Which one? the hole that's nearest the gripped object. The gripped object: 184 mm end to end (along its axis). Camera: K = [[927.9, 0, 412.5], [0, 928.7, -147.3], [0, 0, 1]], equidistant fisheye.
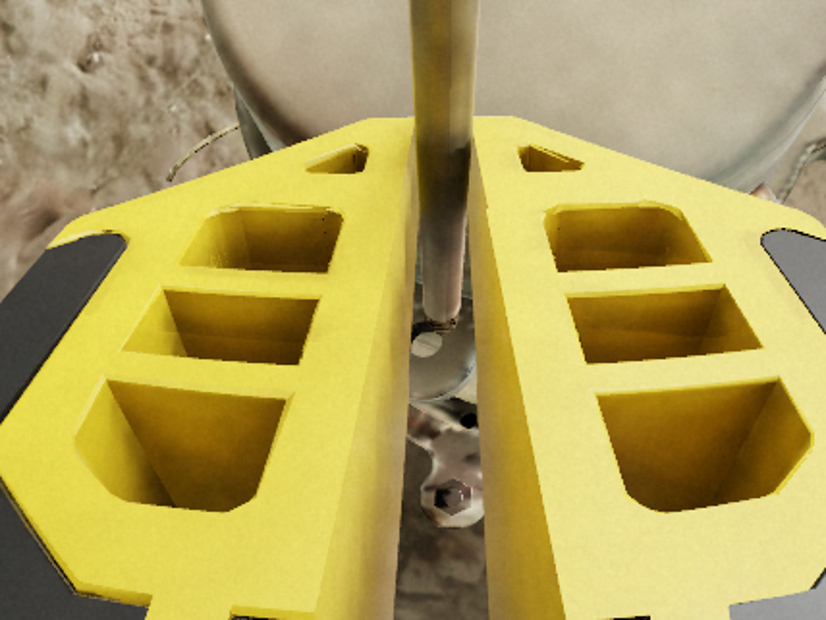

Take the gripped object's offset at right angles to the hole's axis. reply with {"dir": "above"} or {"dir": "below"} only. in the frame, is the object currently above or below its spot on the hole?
{"dir": "above"}
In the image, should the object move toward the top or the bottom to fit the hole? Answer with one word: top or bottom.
bottom
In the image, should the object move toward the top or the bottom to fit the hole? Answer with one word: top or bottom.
bottom
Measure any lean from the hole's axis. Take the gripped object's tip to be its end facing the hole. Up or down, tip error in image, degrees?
Down 5°
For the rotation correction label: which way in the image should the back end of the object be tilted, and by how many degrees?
Left, 4°
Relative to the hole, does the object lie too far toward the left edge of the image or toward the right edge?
It lies too far toward the right edge.
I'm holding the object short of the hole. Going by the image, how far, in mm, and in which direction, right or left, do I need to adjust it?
3.4 mm, left
